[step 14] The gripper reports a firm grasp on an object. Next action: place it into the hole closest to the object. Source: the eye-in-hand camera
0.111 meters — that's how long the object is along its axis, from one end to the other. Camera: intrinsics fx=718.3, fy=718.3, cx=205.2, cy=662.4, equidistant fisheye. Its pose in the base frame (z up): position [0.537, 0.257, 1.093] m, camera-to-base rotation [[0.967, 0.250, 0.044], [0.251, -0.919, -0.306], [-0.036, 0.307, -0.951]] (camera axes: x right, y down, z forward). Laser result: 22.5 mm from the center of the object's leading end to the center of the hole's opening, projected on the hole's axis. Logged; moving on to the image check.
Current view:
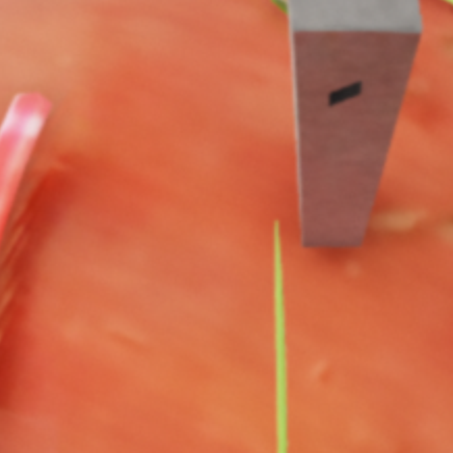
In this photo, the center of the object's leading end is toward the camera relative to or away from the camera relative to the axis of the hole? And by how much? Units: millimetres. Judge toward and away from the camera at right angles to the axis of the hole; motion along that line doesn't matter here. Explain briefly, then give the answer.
Leading end at (276, 220), hole at (344, 93)
Gap along the axis ≈ 22.5 mm
Pushed straight in, it lands at (268, 90)
Its miss has a component of 5.3 px toward the camera
Scale that way ≈ 2.76 px/mm
Offset = 5.3 / 2.76 = 1.9 mm
Final answer: Toward, 1.9 mm

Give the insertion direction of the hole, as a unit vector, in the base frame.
[-0.29, 0.96, 0.00]

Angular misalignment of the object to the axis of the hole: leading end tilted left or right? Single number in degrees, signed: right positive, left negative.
0

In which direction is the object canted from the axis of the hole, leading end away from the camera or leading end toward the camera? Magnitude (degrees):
Away, 8°

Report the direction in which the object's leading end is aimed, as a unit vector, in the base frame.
[-0.26, 0.96, -0.13]

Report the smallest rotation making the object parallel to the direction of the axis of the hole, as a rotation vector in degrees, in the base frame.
[7, 2, 1]

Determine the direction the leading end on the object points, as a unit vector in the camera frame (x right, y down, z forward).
[-0.01, -0.98, -0.18]

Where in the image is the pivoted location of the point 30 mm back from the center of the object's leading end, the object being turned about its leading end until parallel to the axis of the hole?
(284, 416)
